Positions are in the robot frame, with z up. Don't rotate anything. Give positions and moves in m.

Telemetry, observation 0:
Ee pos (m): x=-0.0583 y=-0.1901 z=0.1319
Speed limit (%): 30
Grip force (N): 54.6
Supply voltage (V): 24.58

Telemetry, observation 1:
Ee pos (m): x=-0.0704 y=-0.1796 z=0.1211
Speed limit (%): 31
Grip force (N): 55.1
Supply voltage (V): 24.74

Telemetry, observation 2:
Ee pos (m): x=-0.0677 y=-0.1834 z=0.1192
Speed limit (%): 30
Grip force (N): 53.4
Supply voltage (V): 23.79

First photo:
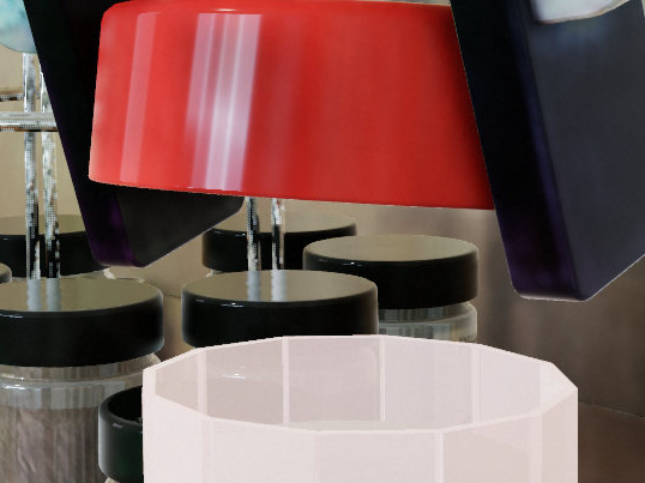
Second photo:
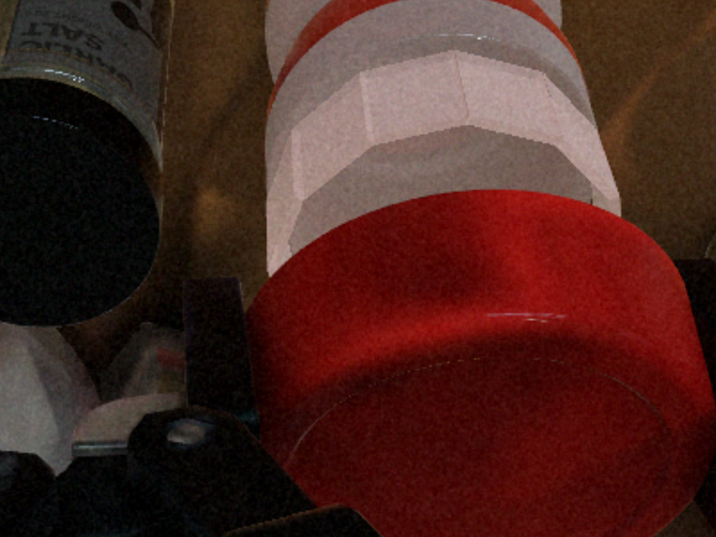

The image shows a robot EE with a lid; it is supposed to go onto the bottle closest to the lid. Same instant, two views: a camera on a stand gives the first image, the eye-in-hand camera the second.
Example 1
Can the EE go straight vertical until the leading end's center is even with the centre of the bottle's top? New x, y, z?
x=-0.0677 y=-0.1834 z=0.0980

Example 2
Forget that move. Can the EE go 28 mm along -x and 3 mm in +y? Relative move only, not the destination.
x=-0.0280 y=0.0030 z=0.0000
